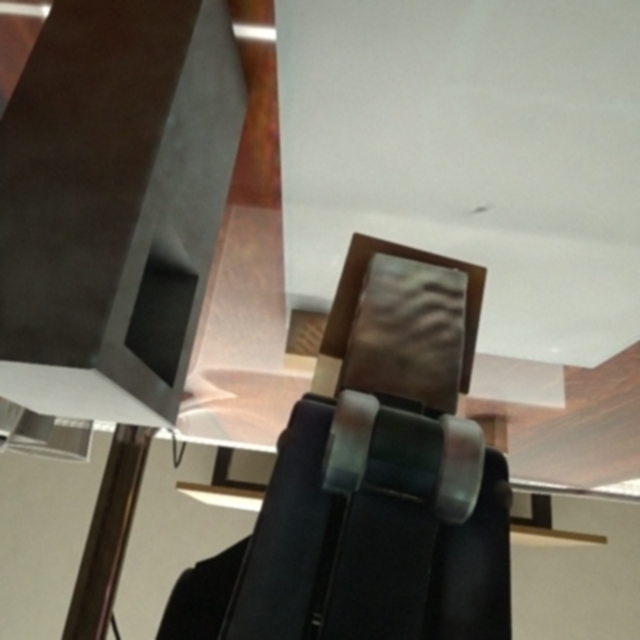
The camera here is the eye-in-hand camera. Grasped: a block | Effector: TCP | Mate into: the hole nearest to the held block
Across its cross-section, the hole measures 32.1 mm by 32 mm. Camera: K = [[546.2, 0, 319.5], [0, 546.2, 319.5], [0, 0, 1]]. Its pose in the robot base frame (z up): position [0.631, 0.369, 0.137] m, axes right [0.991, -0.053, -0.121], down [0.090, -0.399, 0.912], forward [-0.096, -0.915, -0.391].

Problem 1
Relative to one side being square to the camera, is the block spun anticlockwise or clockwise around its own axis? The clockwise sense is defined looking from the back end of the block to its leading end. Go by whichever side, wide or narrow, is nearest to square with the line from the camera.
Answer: Clockwise

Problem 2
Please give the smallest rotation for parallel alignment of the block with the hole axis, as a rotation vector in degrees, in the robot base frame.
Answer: [0, 8, 7]

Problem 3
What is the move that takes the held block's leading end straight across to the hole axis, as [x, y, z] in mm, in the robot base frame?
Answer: [0.0, 1.6, 0.5]

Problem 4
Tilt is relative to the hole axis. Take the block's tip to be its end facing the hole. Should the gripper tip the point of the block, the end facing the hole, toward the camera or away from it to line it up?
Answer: Away from it

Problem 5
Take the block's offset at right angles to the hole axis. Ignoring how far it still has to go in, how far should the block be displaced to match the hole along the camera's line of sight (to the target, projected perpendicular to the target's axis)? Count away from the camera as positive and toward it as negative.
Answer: -2 mm

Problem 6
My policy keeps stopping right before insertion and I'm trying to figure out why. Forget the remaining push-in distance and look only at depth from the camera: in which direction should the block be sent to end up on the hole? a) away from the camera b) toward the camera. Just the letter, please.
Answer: b

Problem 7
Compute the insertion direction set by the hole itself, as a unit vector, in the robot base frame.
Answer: [-1.00, 0.00, 0.00]

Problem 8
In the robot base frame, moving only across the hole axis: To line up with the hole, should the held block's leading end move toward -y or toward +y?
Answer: +y

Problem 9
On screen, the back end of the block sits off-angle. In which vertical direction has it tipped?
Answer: Down
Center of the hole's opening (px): (167, 304)
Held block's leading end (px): (329, 319)
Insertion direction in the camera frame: [-0.99, -0.09, 0.10]
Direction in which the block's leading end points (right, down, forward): [-0.96, -0.27, 0.04]
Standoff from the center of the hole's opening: 38 mm
